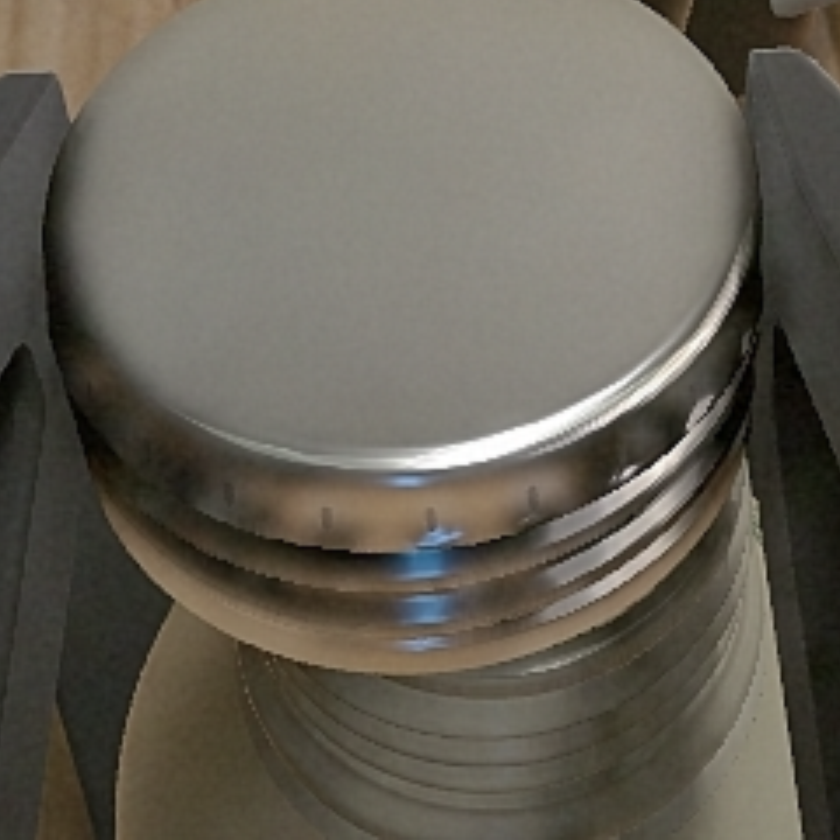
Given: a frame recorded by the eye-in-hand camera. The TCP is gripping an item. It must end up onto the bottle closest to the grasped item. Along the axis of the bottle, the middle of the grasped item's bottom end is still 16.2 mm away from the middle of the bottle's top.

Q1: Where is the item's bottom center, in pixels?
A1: (421, 367)

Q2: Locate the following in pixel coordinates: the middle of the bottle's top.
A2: (492, 441)

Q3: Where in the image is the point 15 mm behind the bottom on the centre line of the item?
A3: (405, 195)

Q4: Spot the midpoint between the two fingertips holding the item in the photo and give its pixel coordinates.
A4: (411, 144)

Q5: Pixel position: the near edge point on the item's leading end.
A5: (436, 673)

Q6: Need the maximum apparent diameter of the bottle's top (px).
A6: 509 px

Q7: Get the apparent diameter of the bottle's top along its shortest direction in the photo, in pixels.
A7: 441 px

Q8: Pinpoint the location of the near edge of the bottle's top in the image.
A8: (512, 682)

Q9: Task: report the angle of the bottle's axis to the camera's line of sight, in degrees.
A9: 31°

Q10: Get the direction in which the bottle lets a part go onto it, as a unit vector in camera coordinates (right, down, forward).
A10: [0.00, 0.66, 0.75]

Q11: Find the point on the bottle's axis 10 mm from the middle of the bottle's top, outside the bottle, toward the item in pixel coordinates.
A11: (489, 355)

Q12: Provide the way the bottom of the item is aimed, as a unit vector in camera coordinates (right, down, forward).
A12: [0.00, 0.70, 0.71]

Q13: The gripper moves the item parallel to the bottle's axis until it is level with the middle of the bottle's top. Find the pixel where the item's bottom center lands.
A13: (433, 508)

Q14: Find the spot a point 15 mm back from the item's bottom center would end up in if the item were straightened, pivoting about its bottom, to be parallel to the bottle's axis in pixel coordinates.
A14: (406, 207)

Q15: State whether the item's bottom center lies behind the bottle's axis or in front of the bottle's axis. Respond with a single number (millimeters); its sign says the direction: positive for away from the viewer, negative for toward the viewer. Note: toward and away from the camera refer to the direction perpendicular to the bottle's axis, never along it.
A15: -5

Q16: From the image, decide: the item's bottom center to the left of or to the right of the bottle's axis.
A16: Left

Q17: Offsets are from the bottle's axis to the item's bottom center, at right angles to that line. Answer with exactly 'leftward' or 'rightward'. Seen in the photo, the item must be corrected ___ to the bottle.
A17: rightward

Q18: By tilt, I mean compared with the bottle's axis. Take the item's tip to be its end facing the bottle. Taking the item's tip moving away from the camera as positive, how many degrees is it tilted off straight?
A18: -3°

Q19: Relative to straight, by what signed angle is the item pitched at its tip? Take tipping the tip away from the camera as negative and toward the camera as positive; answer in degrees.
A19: +3°
